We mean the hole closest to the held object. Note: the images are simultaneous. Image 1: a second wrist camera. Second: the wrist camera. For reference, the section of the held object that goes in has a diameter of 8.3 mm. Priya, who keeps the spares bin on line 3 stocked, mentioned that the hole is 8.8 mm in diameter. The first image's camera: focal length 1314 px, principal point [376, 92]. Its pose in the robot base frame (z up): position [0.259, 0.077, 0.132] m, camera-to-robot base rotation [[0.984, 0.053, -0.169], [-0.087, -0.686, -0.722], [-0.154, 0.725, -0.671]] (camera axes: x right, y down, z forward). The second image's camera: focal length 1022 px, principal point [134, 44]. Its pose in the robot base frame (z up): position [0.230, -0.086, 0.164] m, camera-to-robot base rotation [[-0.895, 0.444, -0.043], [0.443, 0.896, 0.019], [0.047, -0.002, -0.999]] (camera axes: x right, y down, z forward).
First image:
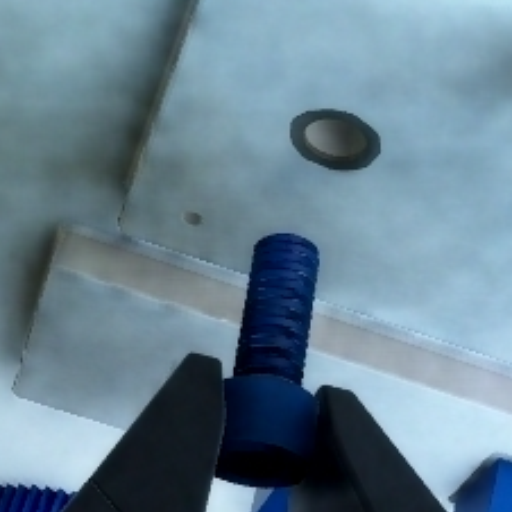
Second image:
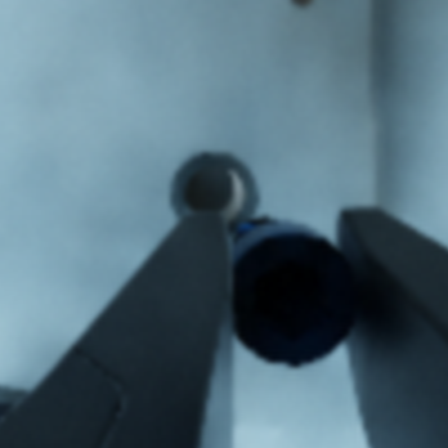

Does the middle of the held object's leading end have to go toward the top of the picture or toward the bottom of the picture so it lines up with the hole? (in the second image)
up
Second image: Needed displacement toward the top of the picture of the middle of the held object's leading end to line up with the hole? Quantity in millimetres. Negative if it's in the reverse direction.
3
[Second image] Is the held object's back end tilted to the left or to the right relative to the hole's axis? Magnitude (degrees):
5° left
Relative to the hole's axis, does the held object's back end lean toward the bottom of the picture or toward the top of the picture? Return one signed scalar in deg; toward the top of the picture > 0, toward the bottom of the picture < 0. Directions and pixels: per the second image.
2
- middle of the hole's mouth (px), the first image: [335, 140]
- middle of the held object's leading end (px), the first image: [287, 251]
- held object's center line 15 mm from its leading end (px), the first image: [270, 359]
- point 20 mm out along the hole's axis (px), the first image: [307, 257]
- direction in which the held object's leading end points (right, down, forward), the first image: [0.09, -0.77, 0.63]
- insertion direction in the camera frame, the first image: [0.15, -0.73, 0.67]
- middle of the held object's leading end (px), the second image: [264, 249]
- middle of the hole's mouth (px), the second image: [214, 195]
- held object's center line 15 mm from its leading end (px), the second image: [277, 273]
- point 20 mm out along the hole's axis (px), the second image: [234, 218]
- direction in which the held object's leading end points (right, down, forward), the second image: [0.03, 0.03, 1.00]
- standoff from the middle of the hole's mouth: 23 mm
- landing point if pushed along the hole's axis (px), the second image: [237, 219]
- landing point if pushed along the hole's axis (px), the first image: [320, 117]
